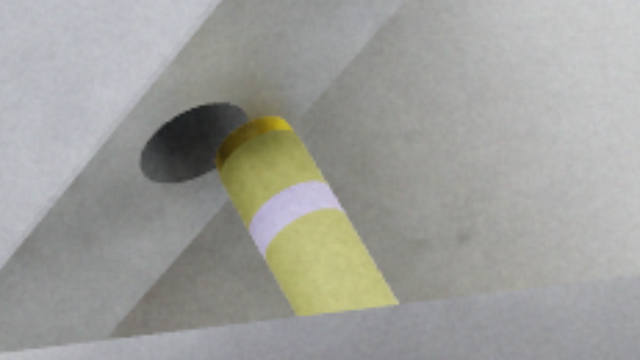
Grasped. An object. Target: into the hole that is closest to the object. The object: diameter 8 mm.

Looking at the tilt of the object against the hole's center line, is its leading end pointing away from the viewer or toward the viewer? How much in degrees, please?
2° toward
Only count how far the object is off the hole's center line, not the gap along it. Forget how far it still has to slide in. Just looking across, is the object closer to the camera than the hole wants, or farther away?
farther away
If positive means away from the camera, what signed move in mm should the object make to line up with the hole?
-3.5 mm
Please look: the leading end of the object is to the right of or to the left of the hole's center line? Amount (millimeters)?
4.4 mm right
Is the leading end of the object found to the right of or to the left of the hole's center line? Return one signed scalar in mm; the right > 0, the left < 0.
+4.4
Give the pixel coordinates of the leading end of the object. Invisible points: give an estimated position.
(250, 142)
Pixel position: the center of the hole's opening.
(194, 143)
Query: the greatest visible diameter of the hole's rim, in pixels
119
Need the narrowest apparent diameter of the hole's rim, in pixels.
65
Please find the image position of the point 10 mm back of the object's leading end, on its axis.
(299, 228)
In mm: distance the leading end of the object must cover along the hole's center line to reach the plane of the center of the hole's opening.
0.4 mm
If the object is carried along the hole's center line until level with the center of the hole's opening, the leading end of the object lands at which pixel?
(248, 139)
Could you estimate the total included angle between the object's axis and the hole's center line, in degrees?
2
